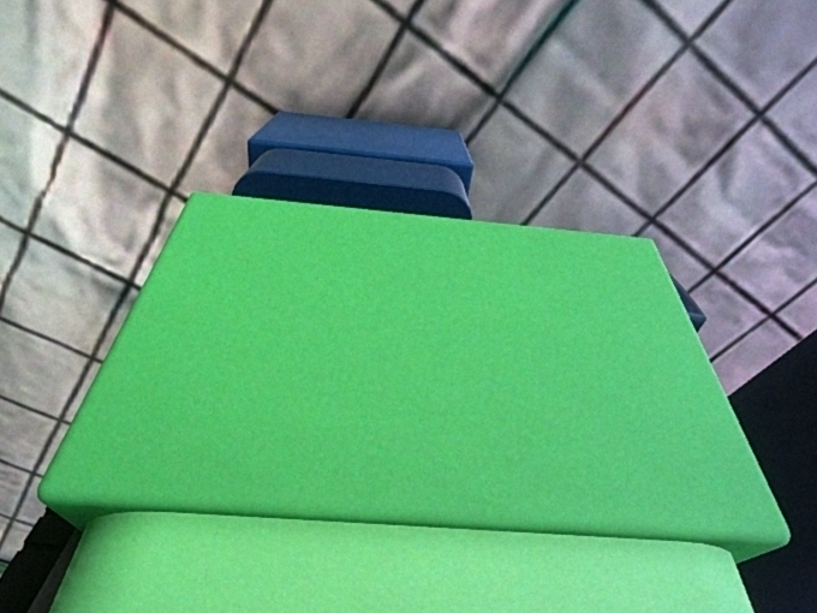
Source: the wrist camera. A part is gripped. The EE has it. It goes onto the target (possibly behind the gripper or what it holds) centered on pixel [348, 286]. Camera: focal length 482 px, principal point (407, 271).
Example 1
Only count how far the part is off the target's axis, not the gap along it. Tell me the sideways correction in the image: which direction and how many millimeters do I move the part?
Left, 13.2 mm

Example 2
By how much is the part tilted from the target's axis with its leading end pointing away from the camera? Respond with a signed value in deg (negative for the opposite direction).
-18

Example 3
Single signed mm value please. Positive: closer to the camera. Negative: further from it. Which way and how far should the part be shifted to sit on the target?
-15.0

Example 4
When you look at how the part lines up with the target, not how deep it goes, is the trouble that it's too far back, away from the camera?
No

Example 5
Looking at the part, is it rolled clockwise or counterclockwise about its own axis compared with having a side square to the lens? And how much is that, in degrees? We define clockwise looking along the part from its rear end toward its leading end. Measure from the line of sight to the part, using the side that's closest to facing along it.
5° clockwise

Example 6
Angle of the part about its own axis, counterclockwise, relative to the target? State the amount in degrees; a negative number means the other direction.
0
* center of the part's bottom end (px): (404, 345)
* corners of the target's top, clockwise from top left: (227, 165), (480, 192), (442, 379), (241, 362)
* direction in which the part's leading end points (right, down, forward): [0.02, -0.73, 0.68]
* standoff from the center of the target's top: 42.0 mm
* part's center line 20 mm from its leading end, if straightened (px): (404, 433)
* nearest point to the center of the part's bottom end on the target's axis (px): (327, 400)
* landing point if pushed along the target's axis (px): (404, 242)
